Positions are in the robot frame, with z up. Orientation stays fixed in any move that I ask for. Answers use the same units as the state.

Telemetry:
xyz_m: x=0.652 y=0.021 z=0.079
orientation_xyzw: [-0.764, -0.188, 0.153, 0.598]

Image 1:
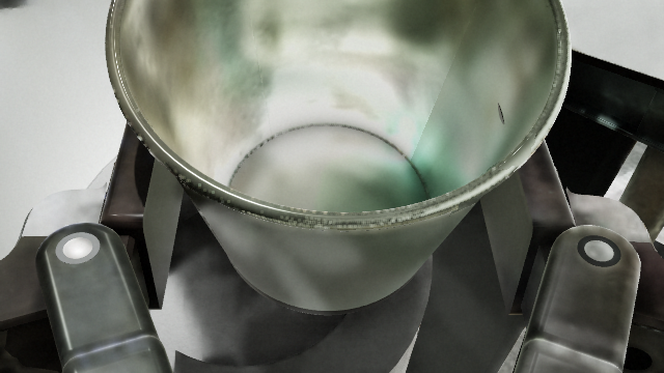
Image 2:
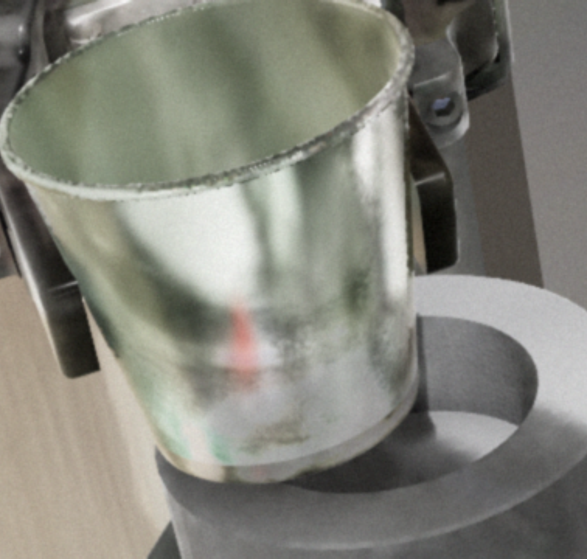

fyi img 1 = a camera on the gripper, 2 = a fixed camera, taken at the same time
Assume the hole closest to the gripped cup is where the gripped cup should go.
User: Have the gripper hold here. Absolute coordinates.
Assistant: x=0.652 y=0.021 z=0.079
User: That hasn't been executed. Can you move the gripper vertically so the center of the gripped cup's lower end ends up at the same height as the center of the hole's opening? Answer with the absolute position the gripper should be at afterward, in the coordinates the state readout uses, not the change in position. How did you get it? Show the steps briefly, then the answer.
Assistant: Now at x=0.652 y=0.021 z=0.079
Move by x=0.000 y=0.000 z=-0.007
x: 0.652 + 0.000 = 0.652
y: 0.021 + 0.000 = 0.021
z: 0.079 - 0.007 = 0.072
Final answer: x=0.652 y=0.021 z=0.072
